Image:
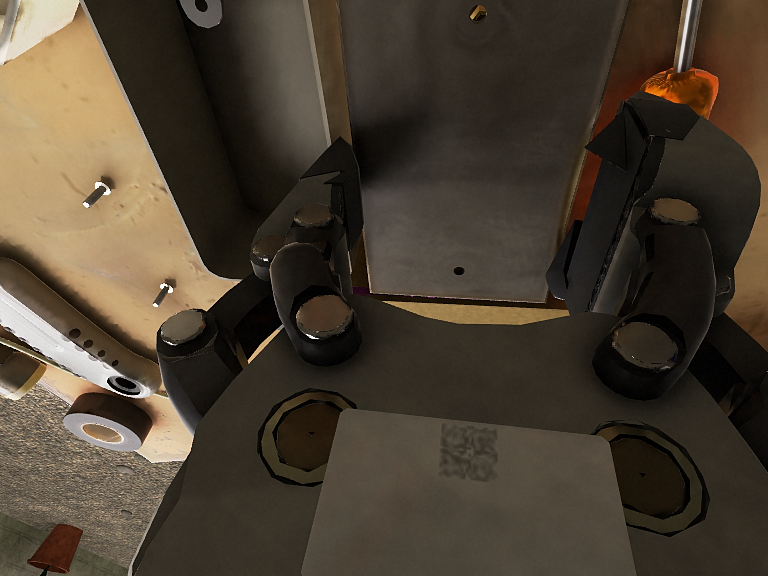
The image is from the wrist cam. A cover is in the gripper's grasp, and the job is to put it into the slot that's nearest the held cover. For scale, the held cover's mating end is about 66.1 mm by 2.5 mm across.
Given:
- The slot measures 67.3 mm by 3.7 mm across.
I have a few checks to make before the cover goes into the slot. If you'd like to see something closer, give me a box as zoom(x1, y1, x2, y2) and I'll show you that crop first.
zoom(250, 0, 700, 450)
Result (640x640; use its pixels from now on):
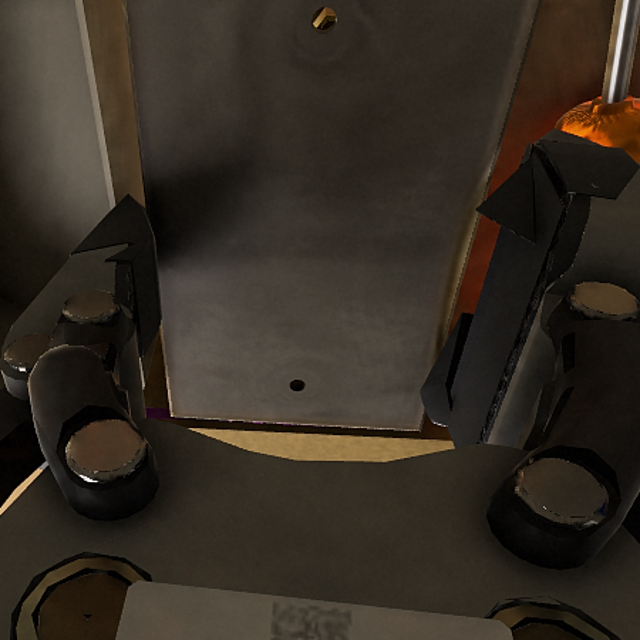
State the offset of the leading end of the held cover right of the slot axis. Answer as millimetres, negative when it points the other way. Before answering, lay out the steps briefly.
Leading end at [292, 422], slot at [264, 418]
Gap along the axis ≈ 1.1 mm
Pushed straight in, it lands at [292, 425]
Its miss has a component of 28.3 px right
Scale that way ≈ 3.75 px/mm
Offset = 28.3 / 3.75 = 7.5 mm
So: 7.5
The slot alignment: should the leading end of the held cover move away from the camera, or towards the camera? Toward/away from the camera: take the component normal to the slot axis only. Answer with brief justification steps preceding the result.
Leading end at [292, 422], slot at [264, 418]
Gap along the axis ≈ 1.1 mm
Pushed straight in, it lands at [292, 425]
Its miss has a component of 5.9 px towards the camera
Scale that way ≈ 2.65 px/mm
Offset = 5.9 / 2.65 = 2.2 mm
So: Away
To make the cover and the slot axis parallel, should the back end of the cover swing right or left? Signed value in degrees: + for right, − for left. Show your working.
Leading end at [292, 422]
50 mm back along its center line: [306, 260]
If it were straight, that would be at [303, 258]
The difference has a component of 3.3 px right
At about 4.76 px/mm, that's 3.3 / 4.76 = 0.7 mm
Its back end leans asin(0.7 / 50) = 1° that way, so its leading end points left
So: -1
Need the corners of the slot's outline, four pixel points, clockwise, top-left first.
[144, 408], [391, 419], [393, 429], [141, 417]
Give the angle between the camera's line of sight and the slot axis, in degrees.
45°
